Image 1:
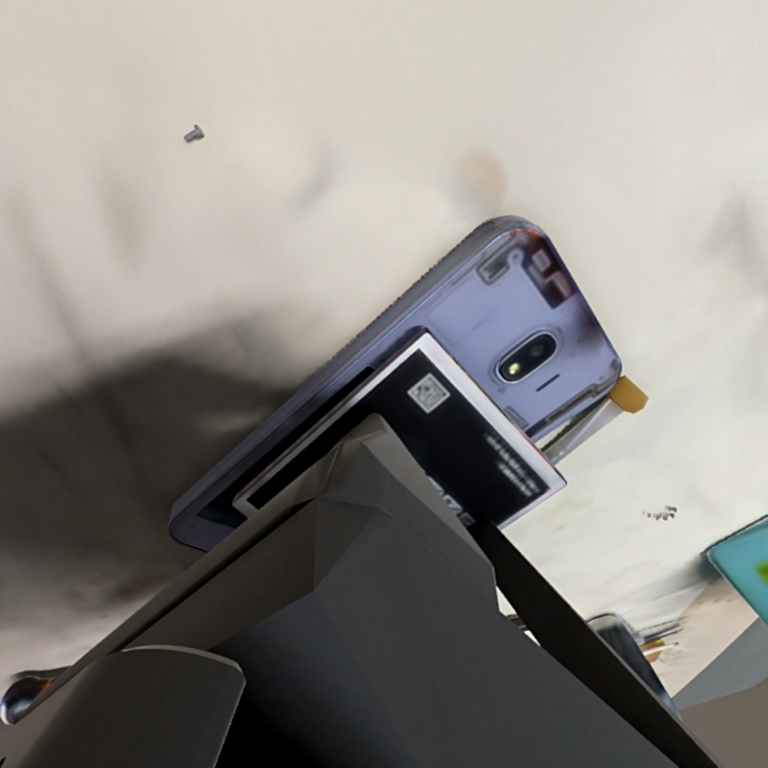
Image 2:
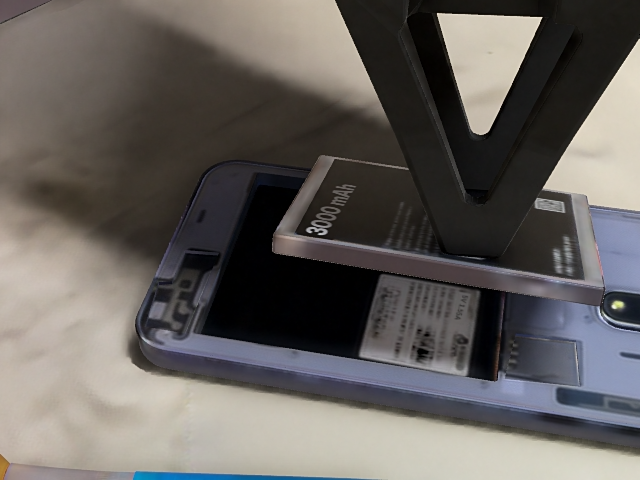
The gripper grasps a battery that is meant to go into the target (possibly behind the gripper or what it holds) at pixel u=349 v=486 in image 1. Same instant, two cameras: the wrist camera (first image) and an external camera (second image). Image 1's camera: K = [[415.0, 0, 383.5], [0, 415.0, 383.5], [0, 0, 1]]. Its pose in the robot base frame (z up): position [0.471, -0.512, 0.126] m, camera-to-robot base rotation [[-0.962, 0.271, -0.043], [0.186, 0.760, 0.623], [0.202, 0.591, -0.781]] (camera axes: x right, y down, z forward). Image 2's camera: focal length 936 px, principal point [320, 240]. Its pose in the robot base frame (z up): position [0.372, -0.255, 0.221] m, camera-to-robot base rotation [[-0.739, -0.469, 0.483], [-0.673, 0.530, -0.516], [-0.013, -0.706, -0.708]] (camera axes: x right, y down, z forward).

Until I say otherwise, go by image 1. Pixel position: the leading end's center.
[396, 485]
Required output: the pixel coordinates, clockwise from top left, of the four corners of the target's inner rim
[195, 513], [368, 363], [487, 461], [336, 567]
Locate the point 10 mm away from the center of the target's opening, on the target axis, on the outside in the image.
[353, 509]
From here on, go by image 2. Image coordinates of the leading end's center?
[441, 229]
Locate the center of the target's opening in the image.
[364, 265]
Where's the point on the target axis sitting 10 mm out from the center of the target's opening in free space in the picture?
[365, 240]
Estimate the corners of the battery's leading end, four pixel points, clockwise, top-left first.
[318, 169], [583, 210], [602, 308], [270, 253]
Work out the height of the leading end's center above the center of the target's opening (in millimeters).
15.1
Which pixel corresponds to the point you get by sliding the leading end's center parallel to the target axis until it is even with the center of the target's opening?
[437, 268]
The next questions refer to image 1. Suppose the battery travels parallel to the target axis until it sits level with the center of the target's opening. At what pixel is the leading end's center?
[385, 449]
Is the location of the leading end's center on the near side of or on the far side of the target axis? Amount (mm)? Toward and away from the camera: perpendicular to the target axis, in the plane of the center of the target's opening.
13.7 mm to the near side
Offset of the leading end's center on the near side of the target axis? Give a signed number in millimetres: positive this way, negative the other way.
13.7
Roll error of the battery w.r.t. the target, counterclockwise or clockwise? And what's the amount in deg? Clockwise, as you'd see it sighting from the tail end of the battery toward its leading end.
1° counterclockwise
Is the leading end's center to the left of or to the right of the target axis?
Right
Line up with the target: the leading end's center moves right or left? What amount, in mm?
15.0 mm left
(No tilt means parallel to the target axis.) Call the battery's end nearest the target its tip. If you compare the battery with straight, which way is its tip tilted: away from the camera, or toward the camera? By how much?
Away from the camera, 19 degrees
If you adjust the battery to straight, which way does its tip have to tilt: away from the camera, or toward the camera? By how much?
Toward the camera, 19 degrees
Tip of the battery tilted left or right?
Right
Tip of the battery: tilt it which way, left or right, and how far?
10° to the left
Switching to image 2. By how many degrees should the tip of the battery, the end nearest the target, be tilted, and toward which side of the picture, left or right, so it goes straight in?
4° to the right
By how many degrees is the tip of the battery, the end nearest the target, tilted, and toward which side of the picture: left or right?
4° to the left
